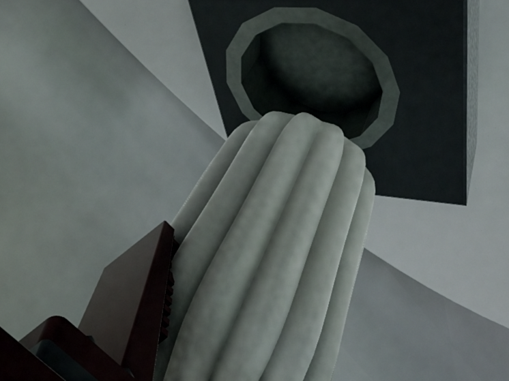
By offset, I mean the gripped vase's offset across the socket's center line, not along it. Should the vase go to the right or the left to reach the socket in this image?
The left
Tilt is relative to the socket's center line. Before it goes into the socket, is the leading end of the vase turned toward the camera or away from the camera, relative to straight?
away
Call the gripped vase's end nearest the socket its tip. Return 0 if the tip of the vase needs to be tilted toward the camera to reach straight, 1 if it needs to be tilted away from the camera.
0
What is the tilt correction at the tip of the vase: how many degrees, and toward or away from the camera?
5° toward the camera
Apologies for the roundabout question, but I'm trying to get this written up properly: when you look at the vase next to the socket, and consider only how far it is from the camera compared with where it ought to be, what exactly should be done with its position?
Move it closer to the camera
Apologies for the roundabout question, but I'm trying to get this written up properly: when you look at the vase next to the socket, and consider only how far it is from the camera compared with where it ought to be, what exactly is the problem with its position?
It's too far from the camera
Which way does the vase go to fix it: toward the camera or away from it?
Toward the camera, 5.6 mm.
